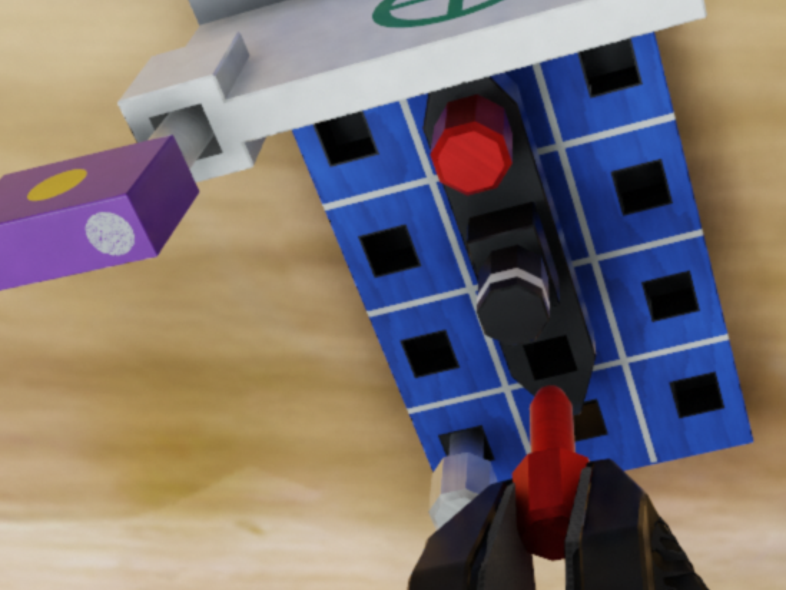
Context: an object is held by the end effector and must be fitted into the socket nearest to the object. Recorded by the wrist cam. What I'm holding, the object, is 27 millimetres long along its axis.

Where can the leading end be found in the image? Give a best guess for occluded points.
[550, 394]
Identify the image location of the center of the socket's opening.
[550, 358]
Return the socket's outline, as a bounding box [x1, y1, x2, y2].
[522, 334, 578, 380]
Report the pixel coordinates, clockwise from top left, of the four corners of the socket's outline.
[522, 345], [566, 334], [578, 370], [534, 380]
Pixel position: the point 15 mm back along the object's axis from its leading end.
[553, 470]
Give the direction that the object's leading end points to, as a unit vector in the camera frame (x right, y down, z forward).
[-0.01, -0.63, 0.78]
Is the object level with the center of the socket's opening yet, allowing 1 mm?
No
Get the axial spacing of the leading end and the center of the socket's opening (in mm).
21.2
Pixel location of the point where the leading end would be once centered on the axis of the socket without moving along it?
[553, 436]
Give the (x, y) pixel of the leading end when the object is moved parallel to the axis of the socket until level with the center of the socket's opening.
[547, 318]
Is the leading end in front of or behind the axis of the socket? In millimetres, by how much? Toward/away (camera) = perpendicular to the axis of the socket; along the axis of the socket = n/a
8.0 mm in front
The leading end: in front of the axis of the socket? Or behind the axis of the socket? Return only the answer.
In front
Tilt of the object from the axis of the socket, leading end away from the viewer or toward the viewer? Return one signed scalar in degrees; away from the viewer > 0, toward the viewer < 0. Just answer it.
-9.4
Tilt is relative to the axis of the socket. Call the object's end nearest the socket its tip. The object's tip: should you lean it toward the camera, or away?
away
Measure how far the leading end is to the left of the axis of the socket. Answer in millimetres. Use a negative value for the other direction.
+0.2
